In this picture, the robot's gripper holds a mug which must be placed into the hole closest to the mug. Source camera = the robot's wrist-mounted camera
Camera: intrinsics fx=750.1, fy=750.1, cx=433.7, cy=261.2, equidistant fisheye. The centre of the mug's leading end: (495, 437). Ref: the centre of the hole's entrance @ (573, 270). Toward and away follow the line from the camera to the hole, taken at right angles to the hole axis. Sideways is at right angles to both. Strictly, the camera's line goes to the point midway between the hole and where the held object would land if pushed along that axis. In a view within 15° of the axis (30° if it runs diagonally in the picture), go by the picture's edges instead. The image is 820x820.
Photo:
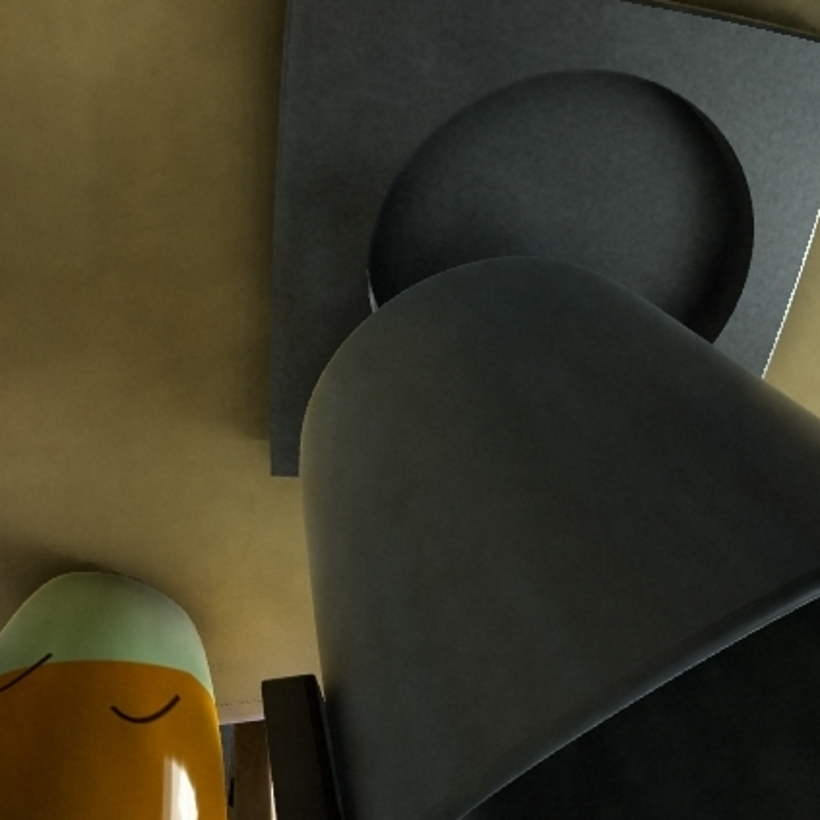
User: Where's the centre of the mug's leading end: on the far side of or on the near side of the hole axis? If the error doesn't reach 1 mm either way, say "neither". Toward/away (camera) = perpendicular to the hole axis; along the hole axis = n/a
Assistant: far side
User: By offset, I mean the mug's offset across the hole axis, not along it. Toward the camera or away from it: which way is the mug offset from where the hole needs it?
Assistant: Away
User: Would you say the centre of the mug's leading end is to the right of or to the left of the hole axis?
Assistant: left
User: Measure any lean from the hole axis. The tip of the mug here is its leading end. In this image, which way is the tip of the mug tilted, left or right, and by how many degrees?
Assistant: Left, 10 degrees
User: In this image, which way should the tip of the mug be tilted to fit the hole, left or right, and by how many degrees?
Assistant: Right, 10 degrees
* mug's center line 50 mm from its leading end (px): (602, 612)
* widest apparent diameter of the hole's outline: 399 px
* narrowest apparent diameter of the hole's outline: 345 px
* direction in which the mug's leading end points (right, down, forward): [-0.26, -0.35, 0.90]
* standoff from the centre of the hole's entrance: 20.5 mm
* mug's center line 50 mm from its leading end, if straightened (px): (549, 639)
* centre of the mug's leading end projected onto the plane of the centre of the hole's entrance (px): (479, 379)
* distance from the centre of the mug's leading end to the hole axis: 32.4 mm
